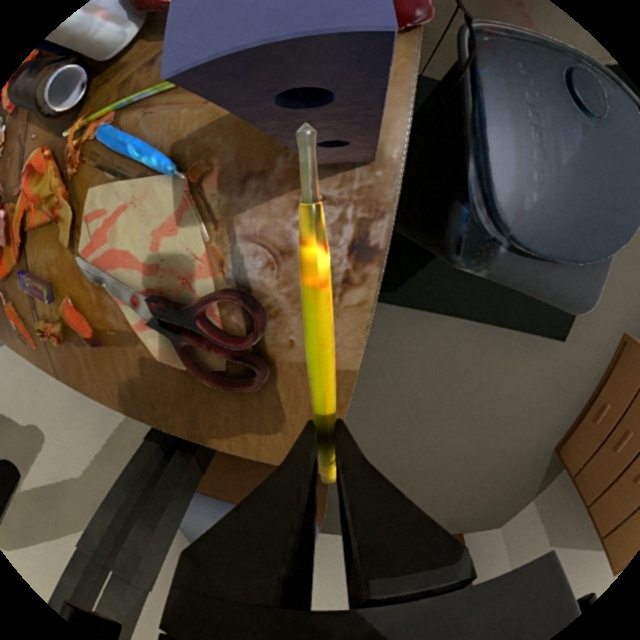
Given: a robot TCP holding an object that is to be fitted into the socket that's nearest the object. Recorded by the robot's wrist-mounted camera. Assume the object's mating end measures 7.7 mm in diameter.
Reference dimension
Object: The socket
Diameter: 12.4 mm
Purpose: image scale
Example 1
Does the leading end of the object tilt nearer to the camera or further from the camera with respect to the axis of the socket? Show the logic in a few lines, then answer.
If it were straight, the object would be seen about 72° from end-on
It's seen about 81° from end-on
Its tail end leans 81 - 72 = 9° further from the camera, so its leading end points nearer to the camera
Answer: nearer
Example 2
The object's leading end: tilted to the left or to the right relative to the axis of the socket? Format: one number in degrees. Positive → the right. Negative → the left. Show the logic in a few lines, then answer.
Leading end at [305, 122]
50 mm back along its center line: [318, 321]
If it were straight, that would be at [318, 337]
The difference has a component of 0.6 px to the right
At about 3.88 px/mm, that's 0.6 / 3.88 = 0.2 mm
Its tail end leans asin(0.2 / 50) = 0° that way
Answer: 0
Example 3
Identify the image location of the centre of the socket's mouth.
[304, 98]
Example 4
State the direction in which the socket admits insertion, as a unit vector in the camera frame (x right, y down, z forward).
[-0.05, -0.91, -0.41]
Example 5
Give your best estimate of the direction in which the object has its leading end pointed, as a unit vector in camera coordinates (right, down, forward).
[-0.05, -0.84, -0.55]
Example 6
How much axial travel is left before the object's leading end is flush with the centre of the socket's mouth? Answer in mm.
4.6 mm
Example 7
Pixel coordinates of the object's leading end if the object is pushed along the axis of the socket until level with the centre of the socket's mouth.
[304, 103]
